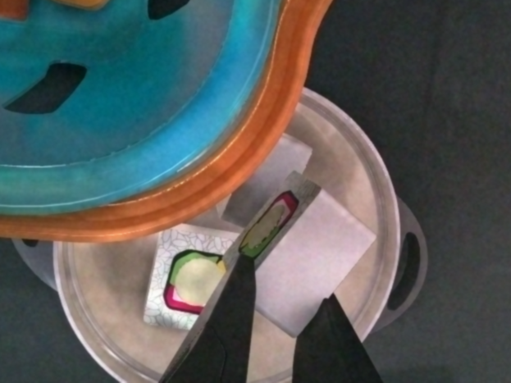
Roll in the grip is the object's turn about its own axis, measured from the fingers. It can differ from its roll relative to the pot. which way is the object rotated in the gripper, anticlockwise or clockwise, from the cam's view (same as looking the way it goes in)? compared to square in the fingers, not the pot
clockwise
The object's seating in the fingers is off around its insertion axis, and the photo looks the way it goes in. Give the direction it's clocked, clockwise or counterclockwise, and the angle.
clockwise, 13.5°
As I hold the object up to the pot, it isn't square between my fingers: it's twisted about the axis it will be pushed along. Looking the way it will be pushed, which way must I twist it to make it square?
Counterclockwise
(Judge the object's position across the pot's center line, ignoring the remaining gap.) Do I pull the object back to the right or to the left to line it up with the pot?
left
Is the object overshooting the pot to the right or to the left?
right
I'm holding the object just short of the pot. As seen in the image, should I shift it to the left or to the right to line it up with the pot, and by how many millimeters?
To the left, 14.0 mm
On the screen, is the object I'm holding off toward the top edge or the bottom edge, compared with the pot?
top
